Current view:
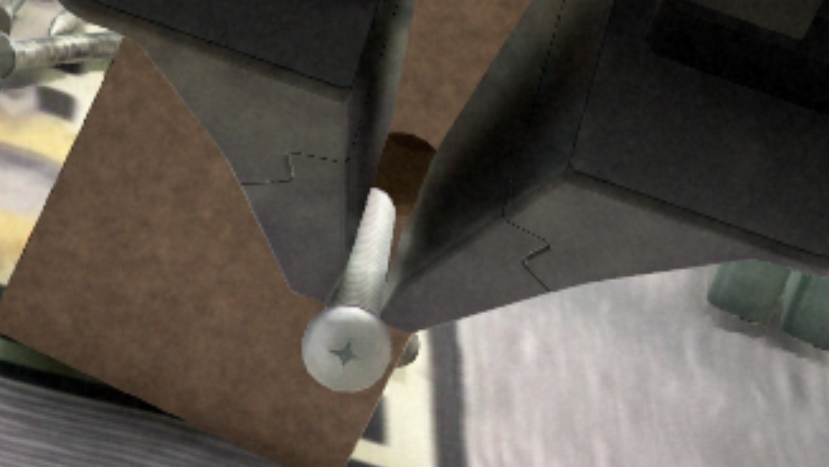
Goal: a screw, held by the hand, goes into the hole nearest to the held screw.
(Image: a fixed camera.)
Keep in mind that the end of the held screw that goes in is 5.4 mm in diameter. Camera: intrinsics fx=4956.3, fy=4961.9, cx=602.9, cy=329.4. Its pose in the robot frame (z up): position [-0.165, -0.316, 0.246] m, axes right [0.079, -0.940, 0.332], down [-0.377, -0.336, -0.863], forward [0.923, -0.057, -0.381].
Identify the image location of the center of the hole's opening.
(400, 174)
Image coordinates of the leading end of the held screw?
(369, 210)
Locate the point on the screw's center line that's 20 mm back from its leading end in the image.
(360, 266)
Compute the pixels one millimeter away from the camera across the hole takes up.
8.5
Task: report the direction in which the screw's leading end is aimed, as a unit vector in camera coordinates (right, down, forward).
[0.00, -0.31, 0.95]
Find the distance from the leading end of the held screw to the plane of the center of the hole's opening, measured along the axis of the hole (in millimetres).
15.1
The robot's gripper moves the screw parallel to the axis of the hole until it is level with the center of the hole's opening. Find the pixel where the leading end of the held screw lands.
(386, 161)
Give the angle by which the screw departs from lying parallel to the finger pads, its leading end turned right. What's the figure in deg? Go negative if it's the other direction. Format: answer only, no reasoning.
0
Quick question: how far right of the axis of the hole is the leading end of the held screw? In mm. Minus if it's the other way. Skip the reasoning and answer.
-1.9
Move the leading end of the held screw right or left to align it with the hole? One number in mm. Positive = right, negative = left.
+1.9
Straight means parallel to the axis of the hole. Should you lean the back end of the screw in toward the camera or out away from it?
away
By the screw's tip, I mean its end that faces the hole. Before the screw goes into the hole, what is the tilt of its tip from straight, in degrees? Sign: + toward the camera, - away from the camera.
-5°
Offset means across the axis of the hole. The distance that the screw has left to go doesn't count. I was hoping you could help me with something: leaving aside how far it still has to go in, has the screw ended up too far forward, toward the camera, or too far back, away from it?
forward
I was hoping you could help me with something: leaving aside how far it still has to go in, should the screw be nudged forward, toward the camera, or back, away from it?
back
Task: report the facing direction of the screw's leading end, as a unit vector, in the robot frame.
[0.99, 0.05, -0.09]
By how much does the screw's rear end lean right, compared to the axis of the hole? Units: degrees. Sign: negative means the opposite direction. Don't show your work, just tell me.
+3
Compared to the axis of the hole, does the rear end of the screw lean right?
yes
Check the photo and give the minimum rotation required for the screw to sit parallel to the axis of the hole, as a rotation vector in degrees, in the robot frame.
[0, -5, -3]
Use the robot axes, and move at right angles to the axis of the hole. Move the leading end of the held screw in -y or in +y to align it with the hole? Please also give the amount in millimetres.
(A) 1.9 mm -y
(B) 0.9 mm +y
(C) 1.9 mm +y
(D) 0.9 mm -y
A
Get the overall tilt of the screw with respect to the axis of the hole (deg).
6
